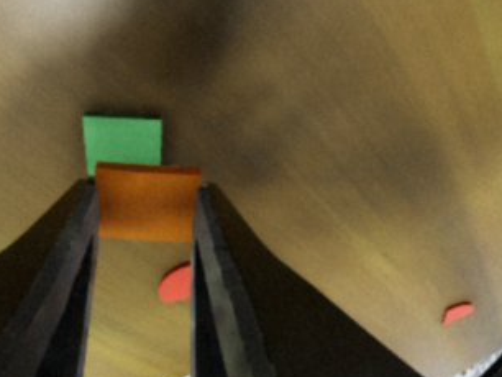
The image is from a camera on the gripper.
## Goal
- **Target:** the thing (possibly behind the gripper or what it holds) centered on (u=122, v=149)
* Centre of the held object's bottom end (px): (147, 200)
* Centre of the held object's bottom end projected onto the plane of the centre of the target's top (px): (153, 131)

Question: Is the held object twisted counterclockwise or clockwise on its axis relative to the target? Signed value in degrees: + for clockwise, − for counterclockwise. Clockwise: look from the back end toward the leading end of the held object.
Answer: 1

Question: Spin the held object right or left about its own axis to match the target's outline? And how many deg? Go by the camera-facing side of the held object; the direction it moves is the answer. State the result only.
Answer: 1 degree left

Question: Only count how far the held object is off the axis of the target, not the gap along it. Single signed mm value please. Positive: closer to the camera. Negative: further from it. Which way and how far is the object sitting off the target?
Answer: 9.0
